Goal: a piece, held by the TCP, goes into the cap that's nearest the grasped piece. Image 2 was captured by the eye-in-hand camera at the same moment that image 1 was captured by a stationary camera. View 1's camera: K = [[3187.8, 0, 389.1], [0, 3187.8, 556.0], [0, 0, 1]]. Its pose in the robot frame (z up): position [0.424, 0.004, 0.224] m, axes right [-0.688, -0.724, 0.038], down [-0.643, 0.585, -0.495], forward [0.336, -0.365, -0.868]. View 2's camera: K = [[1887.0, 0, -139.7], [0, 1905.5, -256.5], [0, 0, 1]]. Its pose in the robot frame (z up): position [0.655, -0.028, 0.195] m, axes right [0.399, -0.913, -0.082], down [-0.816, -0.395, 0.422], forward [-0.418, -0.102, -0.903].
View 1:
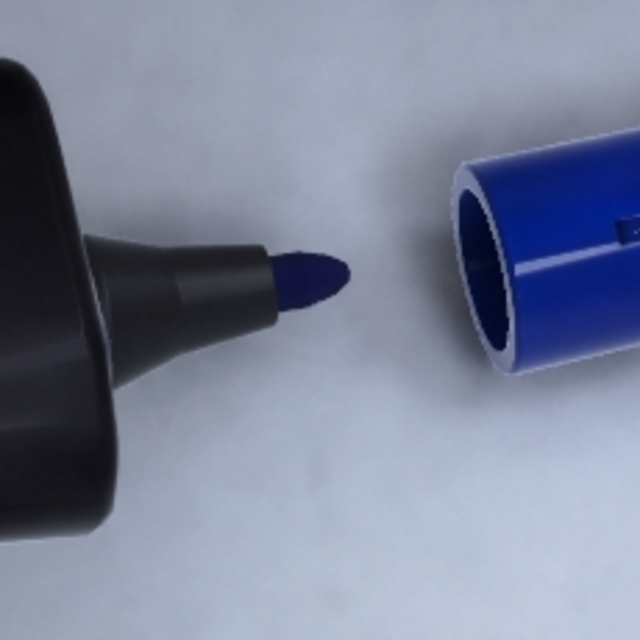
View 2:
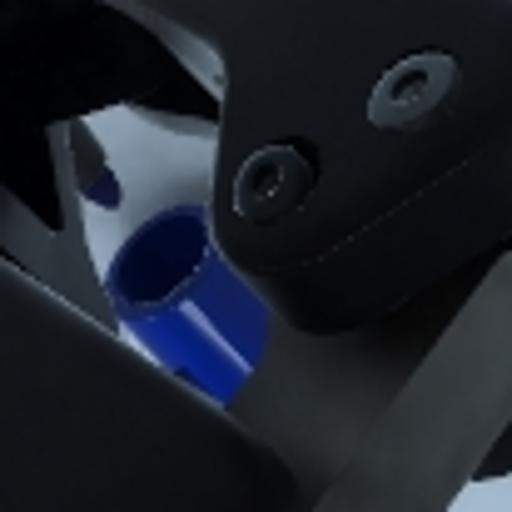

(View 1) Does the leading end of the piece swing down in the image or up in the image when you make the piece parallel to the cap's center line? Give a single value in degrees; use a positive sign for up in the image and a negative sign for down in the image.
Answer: 3
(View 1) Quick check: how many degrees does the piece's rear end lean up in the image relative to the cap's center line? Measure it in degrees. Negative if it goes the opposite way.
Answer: 3
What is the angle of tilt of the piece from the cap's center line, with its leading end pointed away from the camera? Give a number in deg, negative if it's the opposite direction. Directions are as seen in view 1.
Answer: 4
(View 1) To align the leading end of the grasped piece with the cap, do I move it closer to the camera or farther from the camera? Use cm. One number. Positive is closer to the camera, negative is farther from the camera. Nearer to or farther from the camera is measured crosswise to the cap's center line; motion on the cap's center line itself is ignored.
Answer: -0.09
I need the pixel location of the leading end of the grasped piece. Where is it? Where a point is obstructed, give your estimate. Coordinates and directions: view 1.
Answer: (350, 271)
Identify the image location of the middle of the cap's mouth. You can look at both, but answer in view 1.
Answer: (483, 270)
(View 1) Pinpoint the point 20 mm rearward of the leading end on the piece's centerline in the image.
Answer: (108, 311)
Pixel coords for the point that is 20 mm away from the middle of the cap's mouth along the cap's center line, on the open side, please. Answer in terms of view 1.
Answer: (246, 322)
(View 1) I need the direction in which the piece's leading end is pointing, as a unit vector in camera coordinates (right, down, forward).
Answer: [0.95, -0.18, 0.24]
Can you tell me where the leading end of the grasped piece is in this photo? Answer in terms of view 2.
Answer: (118, 205)
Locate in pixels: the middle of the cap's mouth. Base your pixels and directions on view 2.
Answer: (161, 259)
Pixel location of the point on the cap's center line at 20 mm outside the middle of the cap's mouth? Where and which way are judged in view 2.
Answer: (63, 150)
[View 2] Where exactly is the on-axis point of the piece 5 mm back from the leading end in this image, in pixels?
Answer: (93, 179)
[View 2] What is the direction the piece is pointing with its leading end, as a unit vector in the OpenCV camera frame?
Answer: [0.63, 0.69, 0.36]
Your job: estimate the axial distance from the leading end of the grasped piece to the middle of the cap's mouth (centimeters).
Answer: 1.10 cm
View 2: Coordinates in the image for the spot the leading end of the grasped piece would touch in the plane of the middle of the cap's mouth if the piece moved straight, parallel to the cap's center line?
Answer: (171, 265)
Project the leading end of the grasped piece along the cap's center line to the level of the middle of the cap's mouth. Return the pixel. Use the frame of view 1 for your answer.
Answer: (480, 243)
